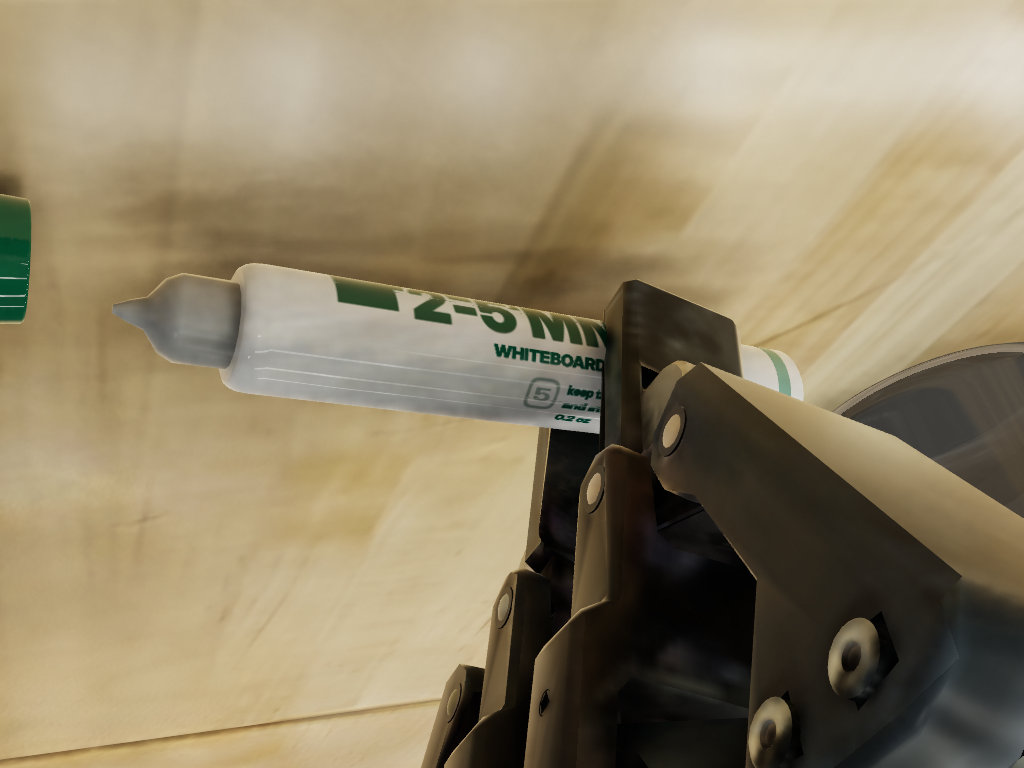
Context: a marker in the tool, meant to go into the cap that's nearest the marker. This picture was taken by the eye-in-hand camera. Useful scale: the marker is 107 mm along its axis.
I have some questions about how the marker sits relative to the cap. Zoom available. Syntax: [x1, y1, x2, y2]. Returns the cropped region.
[0, 0, 620, 620]
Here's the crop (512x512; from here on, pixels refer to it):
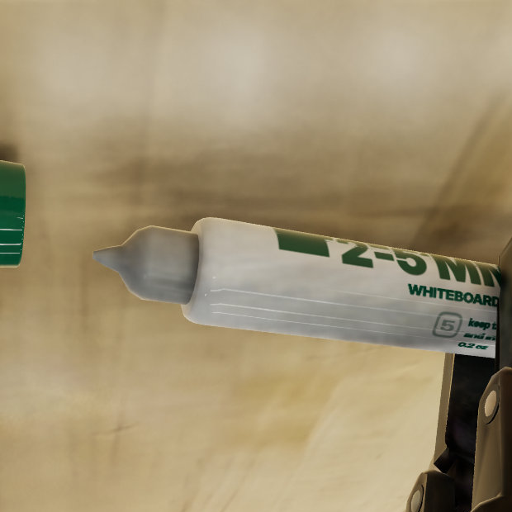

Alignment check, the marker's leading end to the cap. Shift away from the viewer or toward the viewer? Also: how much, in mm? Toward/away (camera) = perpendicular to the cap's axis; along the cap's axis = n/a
Toward, 2 mm

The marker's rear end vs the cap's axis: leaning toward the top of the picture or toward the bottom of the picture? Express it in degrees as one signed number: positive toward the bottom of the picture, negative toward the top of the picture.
4

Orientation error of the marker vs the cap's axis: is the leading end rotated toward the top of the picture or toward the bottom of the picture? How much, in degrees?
Up, 4°

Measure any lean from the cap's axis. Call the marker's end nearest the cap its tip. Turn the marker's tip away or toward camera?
toward

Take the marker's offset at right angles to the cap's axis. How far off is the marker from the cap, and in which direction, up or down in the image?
5 mm down

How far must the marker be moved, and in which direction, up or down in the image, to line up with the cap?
5 mm up

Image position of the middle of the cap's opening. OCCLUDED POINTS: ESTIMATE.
(21,216)

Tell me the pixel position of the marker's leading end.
(92,254)

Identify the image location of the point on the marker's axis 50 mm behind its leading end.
(387,296)

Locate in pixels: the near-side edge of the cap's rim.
(24,215)

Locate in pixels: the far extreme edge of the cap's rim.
(18,216)

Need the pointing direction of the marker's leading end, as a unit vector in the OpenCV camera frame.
[-0.89, -0.12, -0.44]

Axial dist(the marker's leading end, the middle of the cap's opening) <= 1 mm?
No

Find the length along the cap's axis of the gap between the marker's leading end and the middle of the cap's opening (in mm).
10 mm

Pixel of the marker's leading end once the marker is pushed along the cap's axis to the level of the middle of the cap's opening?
(19,249)

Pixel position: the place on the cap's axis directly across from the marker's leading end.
(96,222)
